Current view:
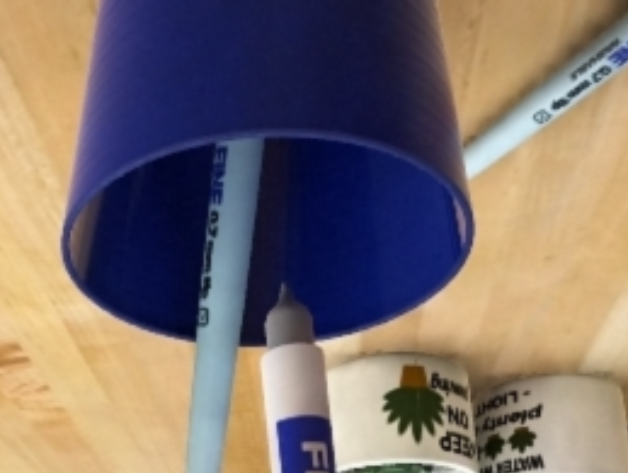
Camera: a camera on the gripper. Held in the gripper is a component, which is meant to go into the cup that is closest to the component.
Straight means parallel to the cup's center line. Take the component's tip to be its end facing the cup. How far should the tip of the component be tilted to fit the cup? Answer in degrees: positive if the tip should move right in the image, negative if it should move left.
+4.8°
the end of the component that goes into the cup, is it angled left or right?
left
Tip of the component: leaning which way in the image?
Left
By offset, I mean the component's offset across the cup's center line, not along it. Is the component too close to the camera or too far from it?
Too close
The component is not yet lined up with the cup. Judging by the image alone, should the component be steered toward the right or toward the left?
Toward the left
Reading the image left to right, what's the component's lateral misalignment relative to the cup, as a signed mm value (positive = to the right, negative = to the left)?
+4.3 mm
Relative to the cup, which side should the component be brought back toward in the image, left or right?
Left
